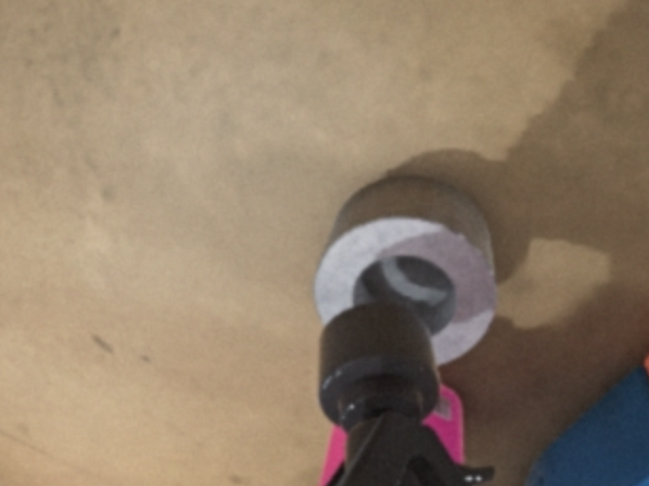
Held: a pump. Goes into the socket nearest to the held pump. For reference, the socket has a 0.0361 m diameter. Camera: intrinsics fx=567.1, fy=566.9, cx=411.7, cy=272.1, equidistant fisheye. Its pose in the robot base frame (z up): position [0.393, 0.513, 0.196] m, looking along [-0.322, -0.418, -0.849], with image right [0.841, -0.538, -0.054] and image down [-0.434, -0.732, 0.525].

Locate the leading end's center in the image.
(375, 346)
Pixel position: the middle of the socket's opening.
(404, 300)
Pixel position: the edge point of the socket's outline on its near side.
(411, 255)
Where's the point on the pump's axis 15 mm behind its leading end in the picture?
(378, 381)
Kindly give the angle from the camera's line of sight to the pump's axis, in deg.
44
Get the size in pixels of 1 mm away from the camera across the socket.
2.4
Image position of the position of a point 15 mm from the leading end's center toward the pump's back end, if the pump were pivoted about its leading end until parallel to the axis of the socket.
(369, 379)
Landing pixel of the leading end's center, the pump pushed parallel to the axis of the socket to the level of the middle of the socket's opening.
(382, 302)
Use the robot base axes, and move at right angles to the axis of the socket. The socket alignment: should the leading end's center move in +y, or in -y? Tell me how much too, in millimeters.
3.1 mm -y
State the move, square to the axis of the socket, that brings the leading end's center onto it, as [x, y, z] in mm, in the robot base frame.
[7.0, -3.1, 0.0]
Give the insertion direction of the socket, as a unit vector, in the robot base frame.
[0.00, 0.00, -1.00]
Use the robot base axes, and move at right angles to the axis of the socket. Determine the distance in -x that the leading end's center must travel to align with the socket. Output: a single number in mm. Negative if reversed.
-7.0
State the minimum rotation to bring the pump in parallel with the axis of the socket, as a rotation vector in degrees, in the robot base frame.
[-9, -6, 0]
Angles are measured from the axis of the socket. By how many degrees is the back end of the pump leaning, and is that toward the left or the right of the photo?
10°, toward the right.
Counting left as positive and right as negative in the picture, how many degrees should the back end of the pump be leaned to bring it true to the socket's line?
10°
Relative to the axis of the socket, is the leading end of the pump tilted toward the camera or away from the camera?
toward
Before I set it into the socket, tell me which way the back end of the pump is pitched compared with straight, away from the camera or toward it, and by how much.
Away from the camera by 3°
